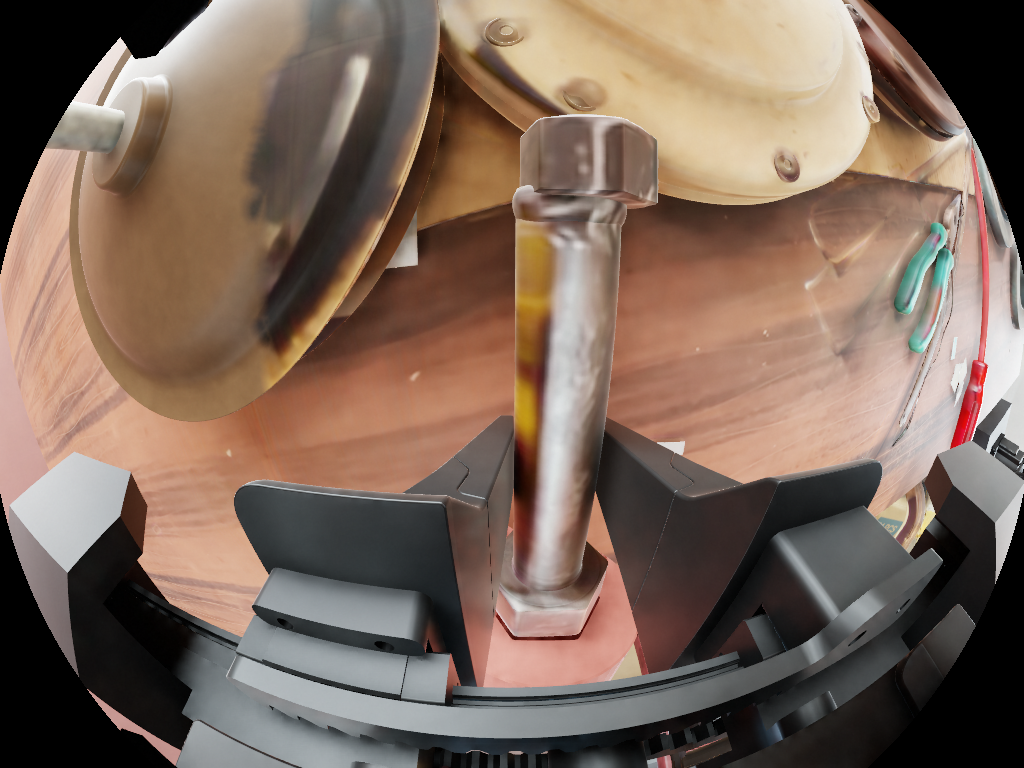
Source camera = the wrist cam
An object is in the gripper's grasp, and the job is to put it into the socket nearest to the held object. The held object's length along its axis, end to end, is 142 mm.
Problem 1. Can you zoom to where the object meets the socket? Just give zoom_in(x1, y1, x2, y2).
zoom_in(240, 138, 870, 768)
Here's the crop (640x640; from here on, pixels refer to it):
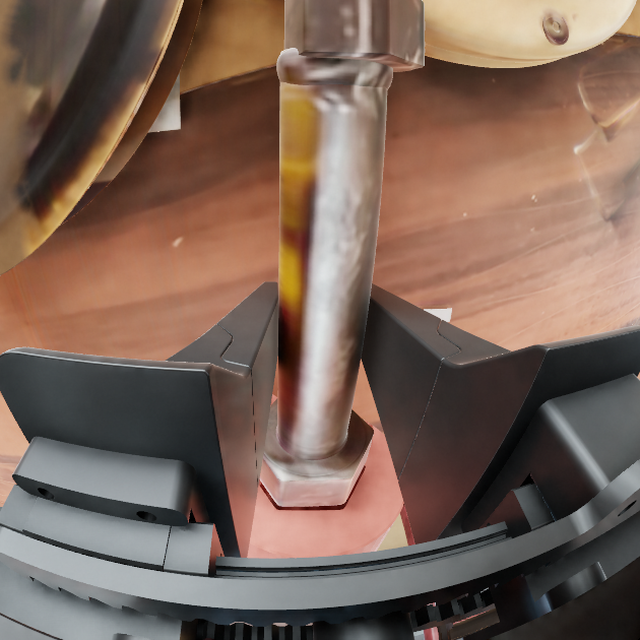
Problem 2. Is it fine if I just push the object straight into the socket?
No. Tilt the object's rear end 3 degrees right and 4 degrees to the far side, pivoting on its leading end. Then push it straight in.
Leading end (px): [308, 464]
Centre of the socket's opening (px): [307, 467]
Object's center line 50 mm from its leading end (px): [318, 363]
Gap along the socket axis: 2.2 mm
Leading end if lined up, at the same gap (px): [308, 464]
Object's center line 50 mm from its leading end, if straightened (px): [328, 356]
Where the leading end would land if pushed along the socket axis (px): [307, 468]
